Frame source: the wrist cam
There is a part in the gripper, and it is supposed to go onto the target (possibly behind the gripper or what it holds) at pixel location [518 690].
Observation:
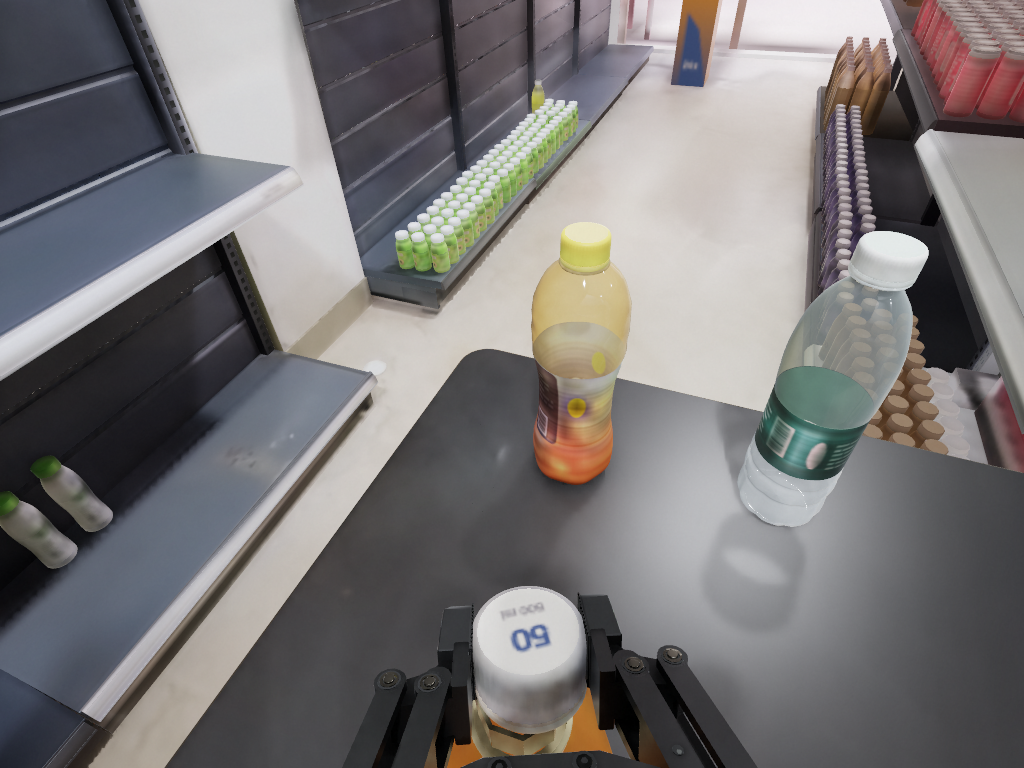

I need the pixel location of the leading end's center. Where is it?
(530, 677)
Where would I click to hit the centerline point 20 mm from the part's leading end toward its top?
(528, 630)
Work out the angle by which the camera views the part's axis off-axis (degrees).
35°
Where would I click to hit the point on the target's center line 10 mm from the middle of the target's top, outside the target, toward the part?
(517, 677)
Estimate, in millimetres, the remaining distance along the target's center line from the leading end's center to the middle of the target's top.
8.3 mm
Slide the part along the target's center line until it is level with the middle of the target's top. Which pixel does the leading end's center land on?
(530, 688)
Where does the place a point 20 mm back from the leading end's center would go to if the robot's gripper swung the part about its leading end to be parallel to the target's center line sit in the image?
(529, 648)
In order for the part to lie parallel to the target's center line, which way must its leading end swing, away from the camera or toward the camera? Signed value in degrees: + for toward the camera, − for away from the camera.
-15
